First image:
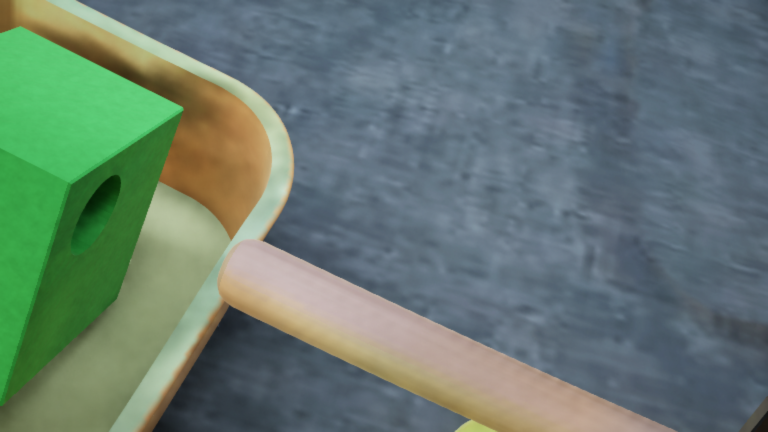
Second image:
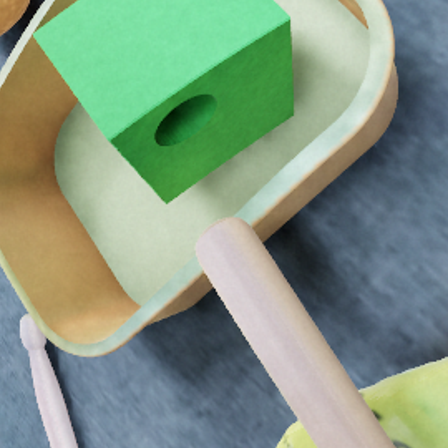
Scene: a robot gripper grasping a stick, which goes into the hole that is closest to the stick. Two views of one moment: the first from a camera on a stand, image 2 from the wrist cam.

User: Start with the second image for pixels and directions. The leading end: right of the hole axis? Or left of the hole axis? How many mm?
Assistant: left, 11.2 mm
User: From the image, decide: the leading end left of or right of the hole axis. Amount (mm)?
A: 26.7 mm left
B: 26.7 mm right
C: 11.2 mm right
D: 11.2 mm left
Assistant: D
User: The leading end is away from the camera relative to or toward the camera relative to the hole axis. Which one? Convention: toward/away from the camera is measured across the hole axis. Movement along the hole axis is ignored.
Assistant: toward
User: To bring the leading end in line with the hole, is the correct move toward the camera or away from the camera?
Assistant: away
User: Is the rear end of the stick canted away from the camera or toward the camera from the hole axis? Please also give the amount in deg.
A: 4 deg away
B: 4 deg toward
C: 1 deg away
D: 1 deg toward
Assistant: B
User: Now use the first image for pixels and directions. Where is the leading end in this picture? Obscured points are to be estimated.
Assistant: (227,264)
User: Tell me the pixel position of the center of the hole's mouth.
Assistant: (96,215)
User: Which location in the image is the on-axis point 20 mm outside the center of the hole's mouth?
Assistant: (174,254)
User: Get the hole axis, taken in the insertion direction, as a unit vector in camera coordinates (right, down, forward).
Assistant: [-0.89, -0.45, 0.05]
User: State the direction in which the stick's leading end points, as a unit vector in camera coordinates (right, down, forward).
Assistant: [-0.91, -0.41, 0.10]
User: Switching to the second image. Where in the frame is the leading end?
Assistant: (215,229)
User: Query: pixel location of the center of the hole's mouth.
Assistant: (186,120)
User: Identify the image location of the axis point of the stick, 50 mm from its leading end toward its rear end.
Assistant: (333,405)
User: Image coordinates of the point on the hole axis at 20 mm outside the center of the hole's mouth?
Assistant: (227,172)
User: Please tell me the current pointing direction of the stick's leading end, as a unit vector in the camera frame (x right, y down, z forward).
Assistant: [-0.54, -0.82, 0.17]
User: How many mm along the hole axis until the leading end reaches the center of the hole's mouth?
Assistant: 34.4 mm
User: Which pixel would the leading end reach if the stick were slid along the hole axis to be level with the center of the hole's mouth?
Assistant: (140,129)
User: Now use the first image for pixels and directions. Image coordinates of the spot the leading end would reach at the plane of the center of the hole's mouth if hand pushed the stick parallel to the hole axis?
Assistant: (83,191)
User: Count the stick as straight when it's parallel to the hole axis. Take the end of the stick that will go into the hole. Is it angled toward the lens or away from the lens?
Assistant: Away from the lens
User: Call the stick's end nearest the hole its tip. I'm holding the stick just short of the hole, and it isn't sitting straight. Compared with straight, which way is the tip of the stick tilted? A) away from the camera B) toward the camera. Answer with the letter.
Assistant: A
